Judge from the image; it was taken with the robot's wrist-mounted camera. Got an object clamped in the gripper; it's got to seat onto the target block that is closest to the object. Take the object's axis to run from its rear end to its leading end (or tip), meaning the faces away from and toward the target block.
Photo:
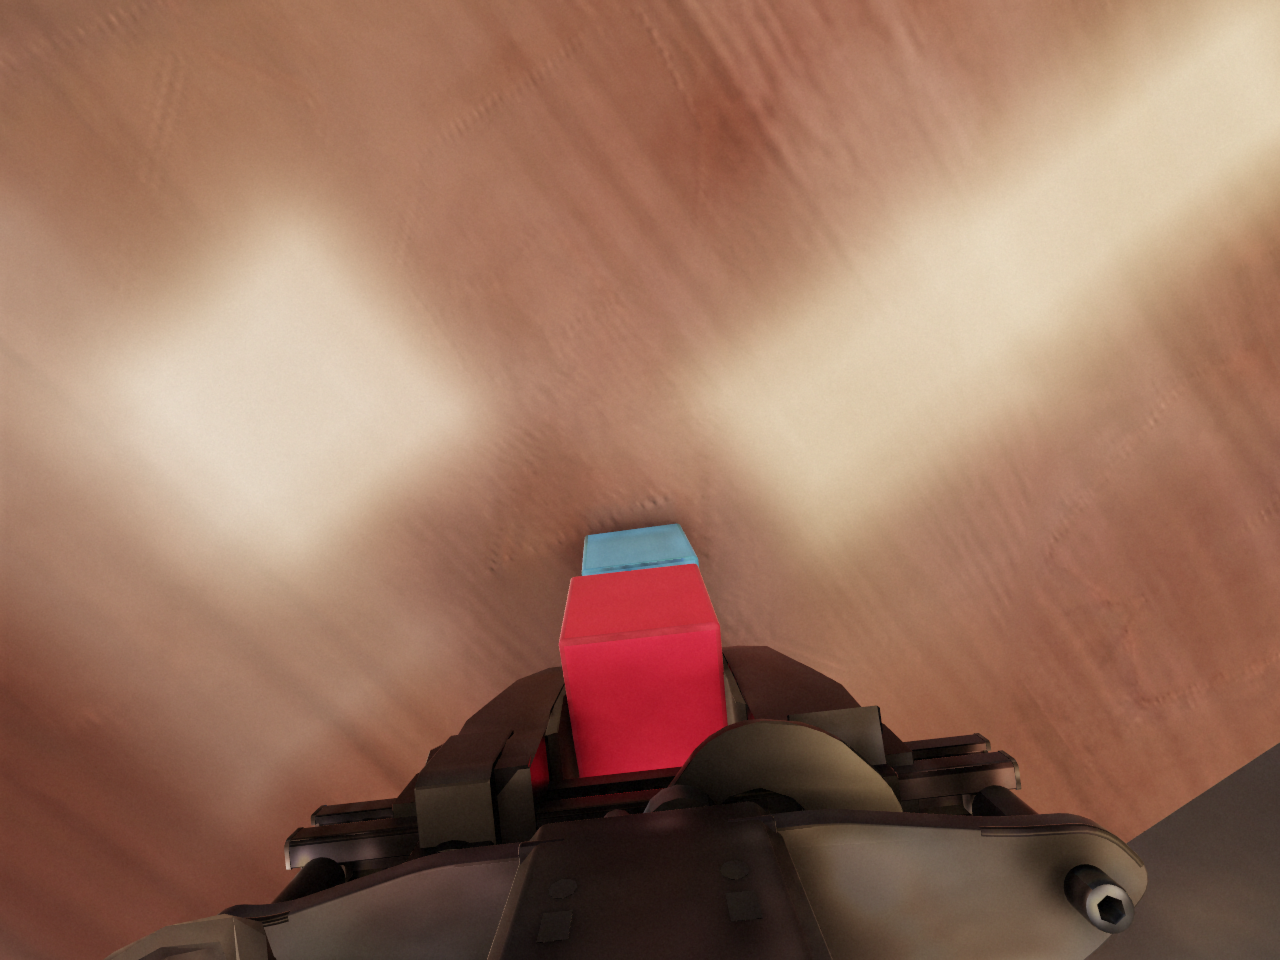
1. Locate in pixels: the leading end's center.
[648, 690]
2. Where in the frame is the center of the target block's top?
[654, 672]
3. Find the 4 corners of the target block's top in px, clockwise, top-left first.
[579, 570], [698, 553], [722, 764], [613, 781]
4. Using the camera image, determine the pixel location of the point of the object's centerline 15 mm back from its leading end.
[651, 732]
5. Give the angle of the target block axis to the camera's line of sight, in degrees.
31 degrees
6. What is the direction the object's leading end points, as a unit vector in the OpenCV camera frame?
[-0.03, -0.24, 0.97]
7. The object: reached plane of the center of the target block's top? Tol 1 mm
no
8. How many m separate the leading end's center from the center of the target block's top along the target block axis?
0.0134 m
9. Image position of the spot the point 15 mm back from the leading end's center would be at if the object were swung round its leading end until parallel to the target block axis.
[654, 731]
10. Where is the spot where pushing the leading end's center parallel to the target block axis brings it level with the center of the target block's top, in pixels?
[644, 660]
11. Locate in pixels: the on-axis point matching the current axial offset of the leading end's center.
[659, 703]
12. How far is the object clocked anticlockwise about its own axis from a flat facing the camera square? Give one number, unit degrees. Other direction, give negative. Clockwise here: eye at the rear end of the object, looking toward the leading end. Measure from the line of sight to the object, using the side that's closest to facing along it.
2
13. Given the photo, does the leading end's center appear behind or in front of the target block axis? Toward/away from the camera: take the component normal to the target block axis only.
in front
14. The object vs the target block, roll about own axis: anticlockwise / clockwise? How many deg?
clockwise, 1 degree
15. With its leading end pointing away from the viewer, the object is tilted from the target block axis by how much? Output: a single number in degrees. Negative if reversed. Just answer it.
0
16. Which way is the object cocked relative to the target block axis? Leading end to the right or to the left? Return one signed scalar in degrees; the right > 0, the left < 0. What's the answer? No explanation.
2
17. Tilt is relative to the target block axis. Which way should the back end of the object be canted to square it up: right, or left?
It should be canted right.
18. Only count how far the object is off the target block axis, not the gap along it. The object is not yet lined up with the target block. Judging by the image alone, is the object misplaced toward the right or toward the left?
Toward the left
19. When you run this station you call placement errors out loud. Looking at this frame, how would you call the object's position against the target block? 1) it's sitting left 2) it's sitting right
1
